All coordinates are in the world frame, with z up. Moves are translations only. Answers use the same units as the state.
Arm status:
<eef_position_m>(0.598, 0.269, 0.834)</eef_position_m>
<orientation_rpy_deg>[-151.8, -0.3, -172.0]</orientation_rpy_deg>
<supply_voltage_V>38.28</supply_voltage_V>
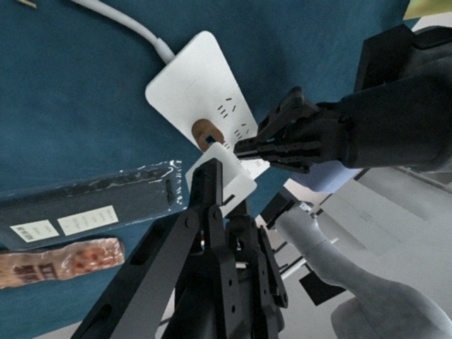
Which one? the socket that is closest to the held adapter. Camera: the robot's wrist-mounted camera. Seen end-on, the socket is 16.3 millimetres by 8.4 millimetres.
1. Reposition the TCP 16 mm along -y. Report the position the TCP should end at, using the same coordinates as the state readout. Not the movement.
(0.598, 0.253, 0.834)
